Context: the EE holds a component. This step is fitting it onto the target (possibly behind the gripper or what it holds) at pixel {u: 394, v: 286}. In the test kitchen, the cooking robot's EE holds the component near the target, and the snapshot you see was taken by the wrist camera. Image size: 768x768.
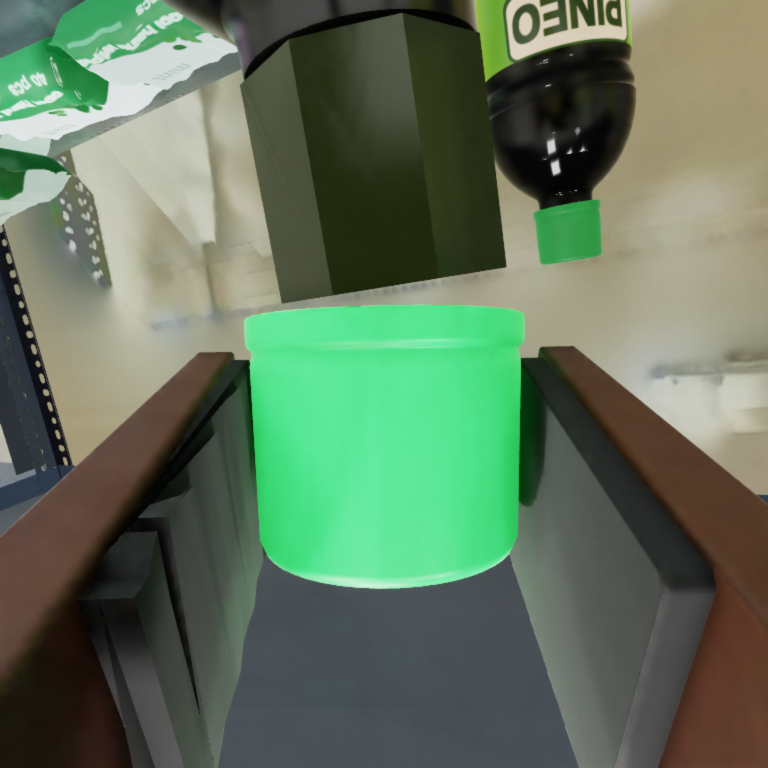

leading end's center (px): (384, 317)
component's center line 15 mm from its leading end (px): (387, 451)
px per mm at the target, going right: 9.1
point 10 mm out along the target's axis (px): (408, 374)
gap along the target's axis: 3.2 mm
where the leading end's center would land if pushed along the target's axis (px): (379, 288)
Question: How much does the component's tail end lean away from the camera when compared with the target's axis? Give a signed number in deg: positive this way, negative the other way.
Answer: -8
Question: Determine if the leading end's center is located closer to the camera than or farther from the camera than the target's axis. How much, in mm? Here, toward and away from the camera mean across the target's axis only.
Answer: Unclear from this view: probably between 20.0 mm closer and 9.0 mm farther. I'd look again from closer, or from another side.
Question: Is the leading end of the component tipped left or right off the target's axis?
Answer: right
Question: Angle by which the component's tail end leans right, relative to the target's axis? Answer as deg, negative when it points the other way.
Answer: -8
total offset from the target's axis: 1.7 mm
